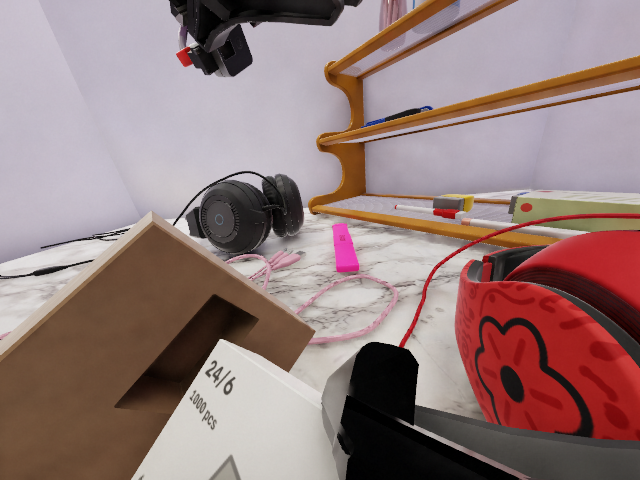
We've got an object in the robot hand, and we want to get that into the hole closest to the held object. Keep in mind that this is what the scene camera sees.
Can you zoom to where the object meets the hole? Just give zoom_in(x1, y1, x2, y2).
zoom_in(0, 150, 330, 480)
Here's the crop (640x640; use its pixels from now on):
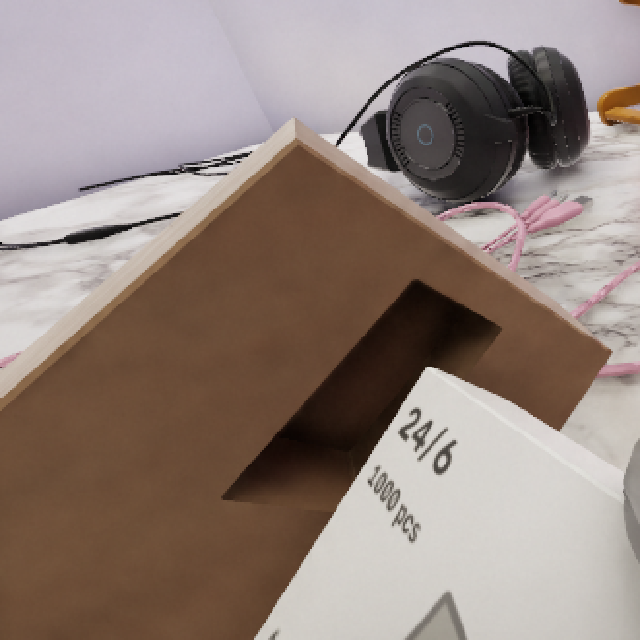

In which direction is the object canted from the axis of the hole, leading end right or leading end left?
left

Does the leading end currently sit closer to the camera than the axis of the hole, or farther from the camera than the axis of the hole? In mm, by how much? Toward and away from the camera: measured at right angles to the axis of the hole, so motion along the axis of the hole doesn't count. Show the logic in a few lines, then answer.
Leading end at (399, 503), hole at (386, 398)
Gap along the axis ≈ 15.1 mm
Pushed straight in, it lands at (379, 423)
Its miss has a component of 19.9 px farther from the camera
Scale that way ≈ 5.12 px/mm
Offset = 19.9 / 5.12 = 3.9 mm
Answer: farther, 3.9 mm

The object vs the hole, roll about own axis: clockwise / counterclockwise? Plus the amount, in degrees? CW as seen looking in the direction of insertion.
clockwise, 1 degree

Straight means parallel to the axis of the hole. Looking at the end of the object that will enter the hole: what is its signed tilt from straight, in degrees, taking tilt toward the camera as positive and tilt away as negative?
-10°

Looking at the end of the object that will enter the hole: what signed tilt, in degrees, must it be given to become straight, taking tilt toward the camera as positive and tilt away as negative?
10°

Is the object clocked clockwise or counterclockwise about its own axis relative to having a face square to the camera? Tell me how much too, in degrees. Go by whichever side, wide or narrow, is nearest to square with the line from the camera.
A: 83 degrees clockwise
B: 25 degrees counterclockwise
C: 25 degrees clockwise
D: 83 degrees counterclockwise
B

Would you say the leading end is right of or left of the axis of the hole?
left

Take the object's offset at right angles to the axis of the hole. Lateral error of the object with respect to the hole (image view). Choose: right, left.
Left

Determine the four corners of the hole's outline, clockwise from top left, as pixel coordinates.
(414, 278), (503, 328), (358, 515), (218, 499)

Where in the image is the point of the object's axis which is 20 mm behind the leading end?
(484, 613)

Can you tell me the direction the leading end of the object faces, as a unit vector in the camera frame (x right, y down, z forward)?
[-0.77, 0.00, 0.64]
